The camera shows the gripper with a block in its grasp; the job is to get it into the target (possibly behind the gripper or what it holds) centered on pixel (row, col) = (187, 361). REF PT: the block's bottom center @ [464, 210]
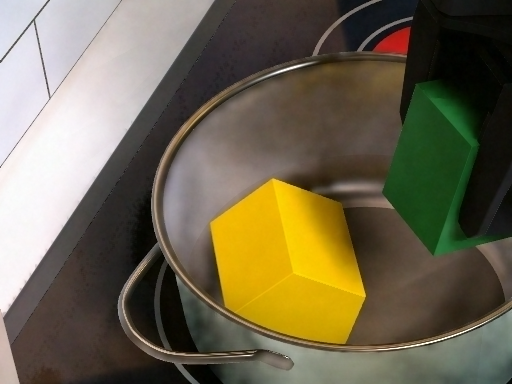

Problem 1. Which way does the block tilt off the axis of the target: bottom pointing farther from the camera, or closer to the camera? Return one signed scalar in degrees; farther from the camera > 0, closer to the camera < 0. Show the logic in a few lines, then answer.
Bottom at [464, 210]
10 mm back along its center line: [474, 182]
If it were straight, that would be at [465, 184]
The difference has a component of 2.6 px farther from the camera
At about 2.64 px/mm, that's 2.6 / 2.64 = 1.0 mm
Its back end leans asin(1.0 / 10) = 6° that way, so its bottom points closer to the camera
=> -6
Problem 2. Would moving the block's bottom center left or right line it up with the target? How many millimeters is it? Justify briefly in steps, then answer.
Bottom at [464, 210], target at [361, 187]
Gap along the axis ≈ 11.7 mm
Pushed straight in, it lands at [463, 240]
Its miss has a component of 101.8 px right
Scale that way ≈ 3.58 px/mm
Offset = 101.8 / 3.58 = 28.4 mm
=> Left, 28.4 mm
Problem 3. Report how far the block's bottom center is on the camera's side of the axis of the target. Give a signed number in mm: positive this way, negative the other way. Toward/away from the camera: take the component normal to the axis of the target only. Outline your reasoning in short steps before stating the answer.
Bottom at [464, 210], target at [361, 187]
Gap along the axis ≈ 11.7 mm
Pushed straight in, it lands at [463, 240]
Its miss has a component of 52.0 px closer to the camera
Scale that way ≈ 2.55 px/mm
Offset = 52.0 / 2.55 = 20.4 mm
=> 20.4
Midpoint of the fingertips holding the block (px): [466, 184]
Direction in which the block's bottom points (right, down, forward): [-0.19, 0.75, 0.63]
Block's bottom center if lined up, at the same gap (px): [361, 157]
